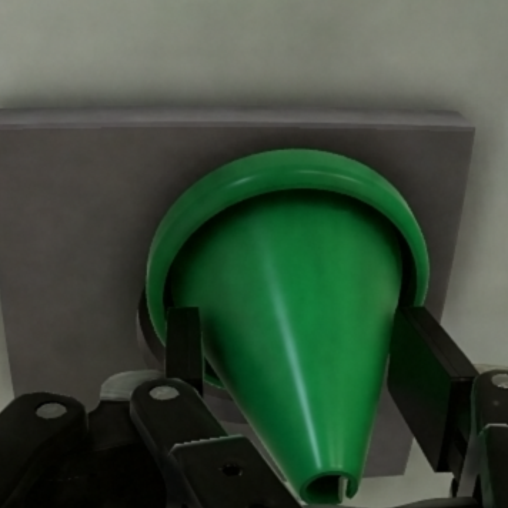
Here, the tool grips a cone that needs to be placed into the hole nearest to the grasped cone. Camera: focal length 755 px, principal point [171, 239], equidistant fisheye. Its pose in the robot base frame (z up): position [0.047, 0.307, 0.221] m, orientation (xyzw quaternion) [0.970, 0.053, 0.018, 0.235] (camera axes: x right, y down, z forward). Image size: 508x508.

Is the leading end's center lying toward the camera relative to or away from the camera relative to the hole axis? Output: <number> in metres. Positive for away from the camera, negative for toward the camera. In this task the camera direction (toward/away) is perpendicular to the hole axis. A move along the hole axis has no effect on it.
-0.0188
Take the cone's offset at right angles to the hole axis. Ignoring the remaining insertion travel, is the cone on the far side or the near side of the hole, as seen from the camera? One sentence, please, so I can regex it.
It is on the near side.
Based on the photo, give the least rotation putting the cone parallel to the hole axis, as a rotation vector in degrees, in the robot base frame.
[-6, 0, 0]
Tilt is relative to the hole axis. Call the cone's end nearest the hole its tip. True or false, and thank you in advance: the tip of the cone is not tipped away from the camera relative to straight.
True
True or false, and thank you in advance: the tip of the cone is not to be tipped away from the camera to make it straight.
False
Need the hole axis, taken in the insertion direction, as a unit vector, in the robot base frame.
[0.00, 0.00, -1.00]
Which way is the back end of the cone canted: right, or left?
It's canted left.
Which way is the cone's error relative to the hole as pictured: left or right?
Right
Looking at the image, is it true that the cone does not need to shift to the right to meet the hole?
Yes
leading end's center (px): [286, 273]
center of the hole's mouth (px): [267, 326]
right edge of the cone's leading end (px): [419, 241]
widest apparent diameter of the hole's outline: 259 px
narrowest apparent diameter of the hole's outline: 213 px
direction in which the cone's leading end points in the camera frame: [0.00, -0.55, 0.84]
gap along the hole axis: 0.0066 m
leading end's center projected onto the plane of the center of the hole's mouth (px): [282, 260]
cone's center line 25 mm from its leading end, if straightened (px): [302, 328]
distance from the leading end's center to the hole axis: 0.0205 m
